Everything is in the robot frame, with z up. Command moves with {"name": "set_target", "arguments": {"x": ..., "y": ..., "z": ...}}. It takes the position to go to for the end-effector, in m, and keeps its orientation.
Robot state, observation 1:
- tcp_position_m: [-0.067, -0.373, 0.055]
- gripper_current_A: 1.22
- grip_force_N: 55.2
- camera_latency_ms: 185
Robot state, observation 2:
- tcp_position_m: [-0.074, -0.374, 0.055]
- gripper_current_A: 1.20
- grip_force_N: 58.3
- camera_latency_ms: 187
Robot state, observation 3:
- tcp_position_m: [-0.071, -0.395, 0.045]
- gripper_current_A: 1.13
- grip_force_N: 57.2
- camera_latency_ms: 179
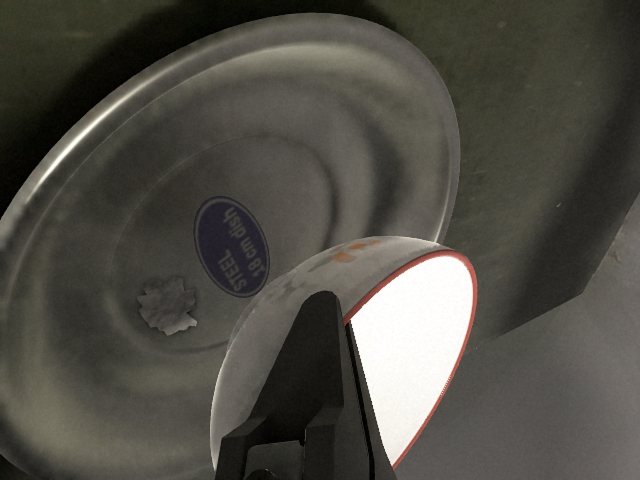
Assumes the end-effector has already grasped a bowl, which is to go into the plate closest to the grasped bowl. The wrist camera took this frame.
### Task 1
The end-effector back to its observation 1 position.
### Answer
{"name": "set_target", "arguments": {"x": -0.067, "y": -0.373, "z": 0.055}}
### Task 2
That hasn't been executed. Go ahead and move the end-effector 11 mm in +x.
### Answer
{"name": "set_target", "arguments": {"x": -0.060, "y": -0.395, "z": 0.045}}
